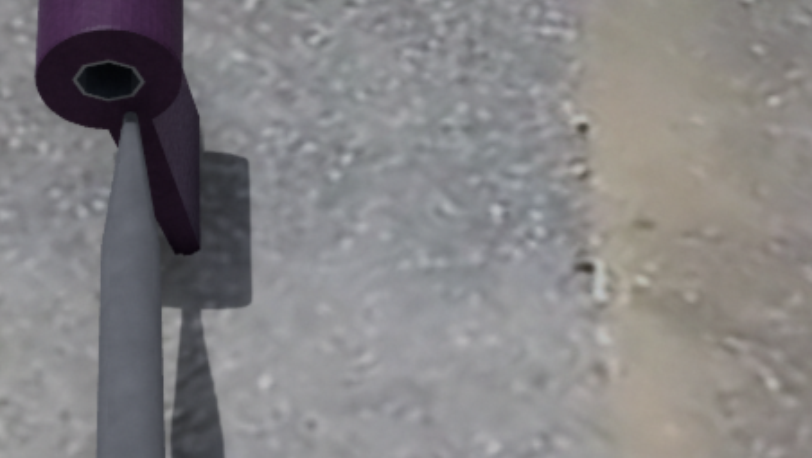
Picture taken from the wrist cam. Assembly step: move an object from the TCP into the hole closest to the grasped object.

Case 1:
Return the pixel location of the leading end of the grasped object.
(130, 116)

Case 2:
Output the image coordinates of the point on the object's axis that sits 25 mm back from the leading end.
(130, 246)

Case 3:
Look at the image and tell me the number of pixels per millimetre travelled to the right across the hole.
7.1

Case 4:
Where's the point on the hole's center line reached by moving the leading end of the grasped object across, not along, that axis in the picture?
(108, 85)

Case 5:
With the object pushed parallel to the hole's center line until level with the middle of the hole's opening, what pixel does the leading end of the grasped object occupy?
(130, 111)

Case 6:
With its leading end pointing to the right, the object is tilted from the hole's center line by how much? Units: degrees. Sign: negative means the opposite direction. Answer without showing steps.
-1

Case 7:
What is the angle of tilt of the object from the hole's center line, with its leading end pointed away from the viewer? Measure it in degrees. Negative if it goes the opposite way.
4

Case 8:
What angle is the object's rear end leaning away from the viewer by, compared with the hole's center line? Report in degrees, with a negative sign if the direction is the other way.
-4

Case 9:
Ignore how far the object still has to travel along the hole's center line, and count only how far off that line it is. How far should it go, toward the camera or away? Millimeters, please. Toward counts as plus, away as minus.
+6.4 mm

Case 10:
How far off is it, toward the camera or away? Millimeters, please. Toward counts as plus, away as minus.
-6.4 mm
